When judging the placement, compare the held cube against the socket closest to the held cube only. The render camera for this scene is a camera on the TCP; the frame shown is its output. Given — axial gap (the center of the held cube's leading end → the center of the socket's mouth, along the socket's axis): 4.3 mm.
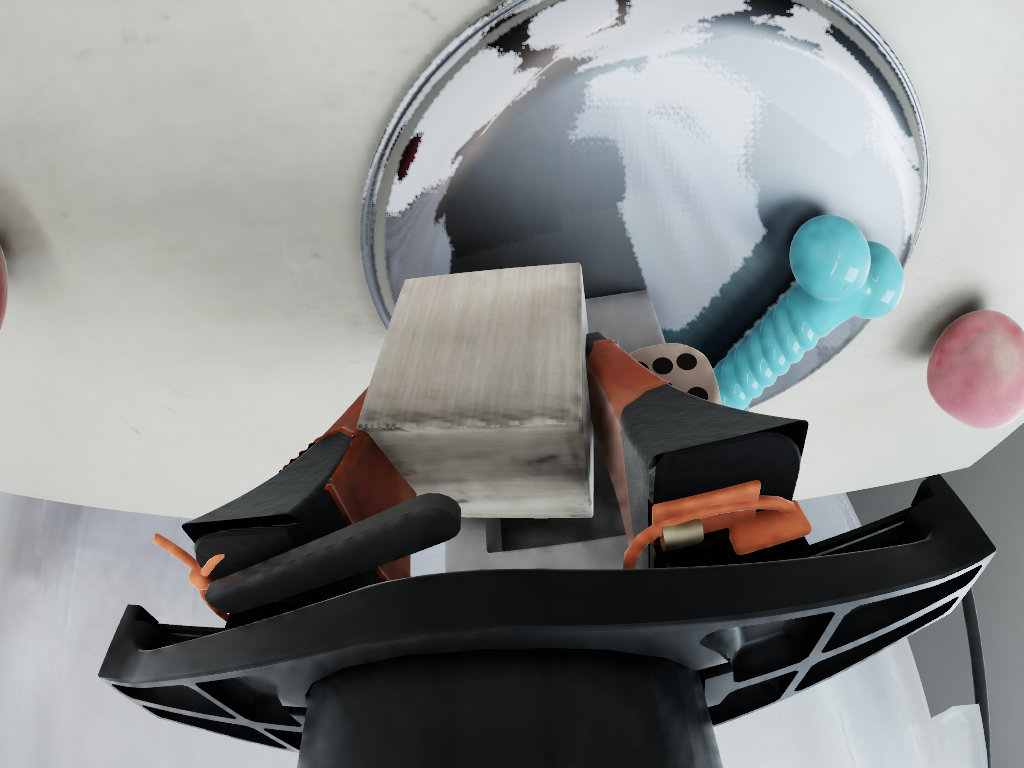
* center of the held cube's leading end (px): (513, 444)
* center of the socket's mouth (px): (565, 461)
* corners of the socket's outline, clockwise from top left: (480, 402), (632, 378), (666, 527), (486, 553)
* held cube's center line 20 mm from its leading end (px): (500, 406)
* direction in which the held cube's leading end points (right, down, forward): [0.18, 0.61, 0.77]
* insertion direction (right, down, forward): [0.18, 0.57, 0.80]
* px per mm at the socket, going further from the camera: 3.0
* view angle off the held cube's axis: 33 degrees
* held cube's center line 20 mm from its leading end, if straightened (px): (500, 410)
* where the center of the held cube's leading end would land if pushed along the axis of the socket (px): (516, 450)
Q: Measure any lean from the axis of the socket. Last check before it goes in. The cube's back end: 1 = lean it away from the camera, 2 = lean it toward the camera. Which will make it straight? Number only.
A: 2
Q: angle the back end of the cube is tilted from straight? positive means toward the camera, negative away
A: -3°
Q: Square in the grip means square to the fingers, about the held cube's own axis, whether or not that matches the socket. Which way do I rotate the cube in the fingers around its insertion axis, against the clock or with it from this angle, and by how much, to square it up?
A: Against the clock, 11°
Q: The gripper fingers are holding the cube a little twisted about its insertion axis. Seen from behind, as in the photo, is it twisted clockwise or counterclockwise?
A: Clockwise
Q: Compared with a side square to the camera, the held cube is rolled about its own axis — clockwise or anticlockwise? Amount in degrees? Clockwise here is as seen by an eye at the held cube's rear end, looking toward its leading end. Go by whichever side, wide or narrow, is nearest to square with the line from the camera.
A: 21 degrees clockwise
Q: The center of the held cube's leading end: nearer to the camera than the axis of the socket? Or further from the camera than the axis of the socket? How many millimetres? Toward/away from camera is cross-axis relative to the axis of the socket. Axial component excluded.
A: 8.3 mm further
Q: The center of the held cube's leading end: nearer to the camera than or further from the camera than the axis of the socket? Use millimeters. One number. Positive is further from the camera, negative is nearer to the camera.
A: 8.3
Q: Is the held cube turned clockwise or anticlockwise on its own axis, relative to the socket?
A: clockwise
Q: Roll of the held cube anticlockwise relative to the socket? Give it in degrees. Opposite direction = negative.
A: -8
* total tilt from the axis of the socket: 3 degrees
